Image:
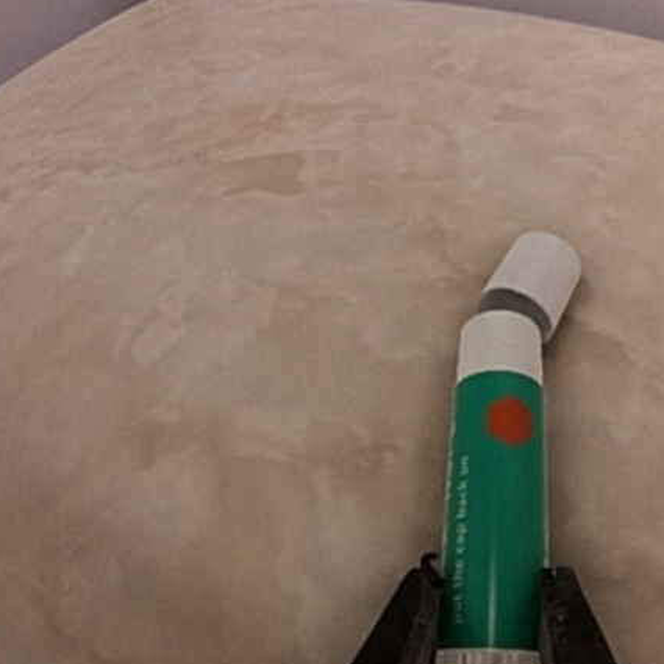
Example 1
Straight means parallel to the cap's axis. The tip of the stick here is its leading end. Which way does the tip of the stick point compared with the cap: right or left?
Left
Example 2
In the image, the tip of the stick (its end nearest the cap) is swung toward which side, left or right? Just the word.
left
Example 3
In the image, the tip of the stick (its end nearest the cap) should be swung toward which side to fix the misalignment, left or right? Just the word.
right
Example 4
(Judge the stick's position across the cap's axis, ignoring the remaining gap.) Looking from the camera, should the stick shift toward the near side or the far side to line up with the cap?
Far side
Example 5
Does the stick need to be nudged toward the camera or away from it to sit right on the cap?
Away from it
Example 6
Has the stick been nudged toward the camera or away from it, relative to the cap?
Toward it
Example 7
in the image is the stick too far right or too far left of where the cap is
too far left
